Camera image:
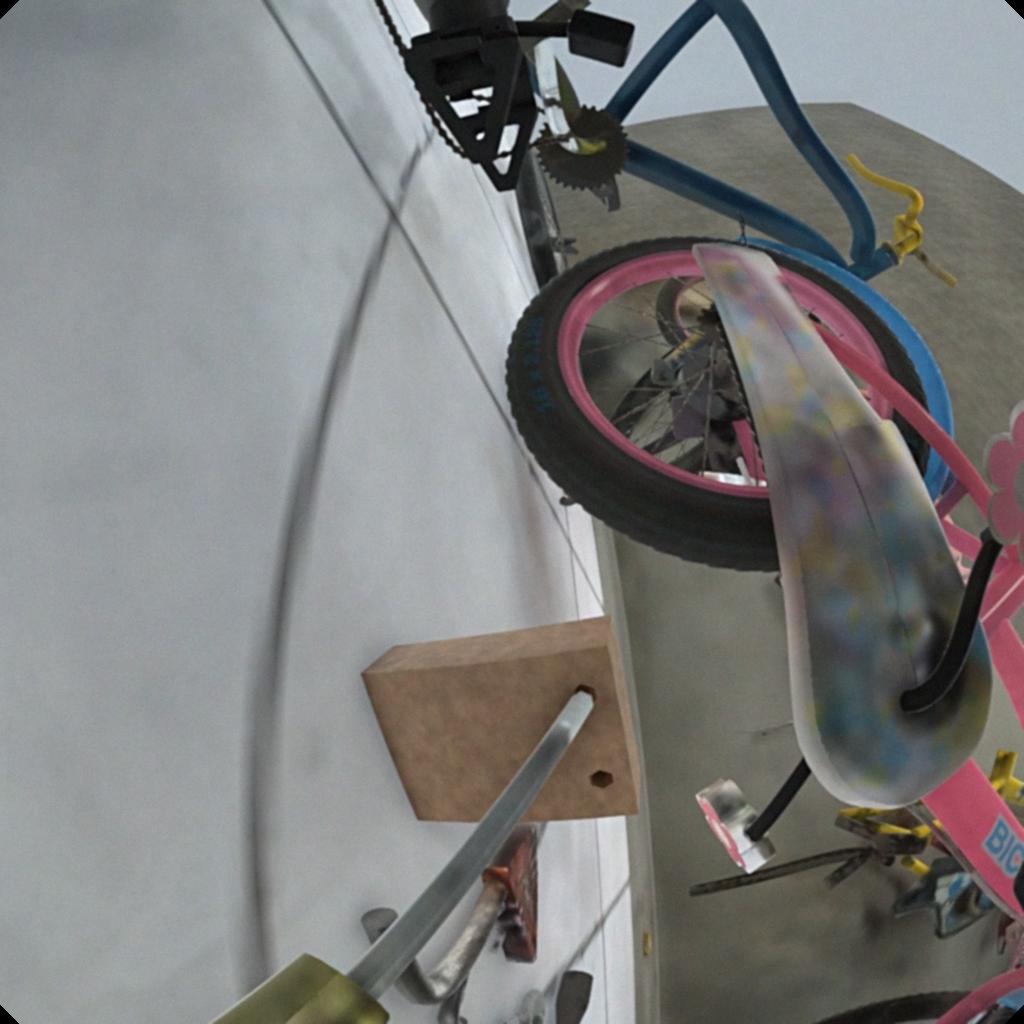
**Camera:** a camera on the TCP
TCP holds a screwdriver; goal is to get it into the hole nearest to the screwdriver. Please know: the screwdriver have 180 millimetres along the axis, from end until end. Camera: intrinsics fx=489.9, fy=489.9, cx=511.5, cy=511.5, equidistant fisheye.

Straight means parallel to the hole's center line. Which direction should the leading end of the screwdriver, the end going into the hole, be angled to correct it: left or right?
left

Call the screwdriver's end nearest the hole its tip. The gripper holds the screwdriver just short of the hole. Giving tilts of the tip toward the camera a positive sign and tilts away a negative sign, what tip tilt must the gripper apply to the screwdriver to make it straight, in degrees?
-4°
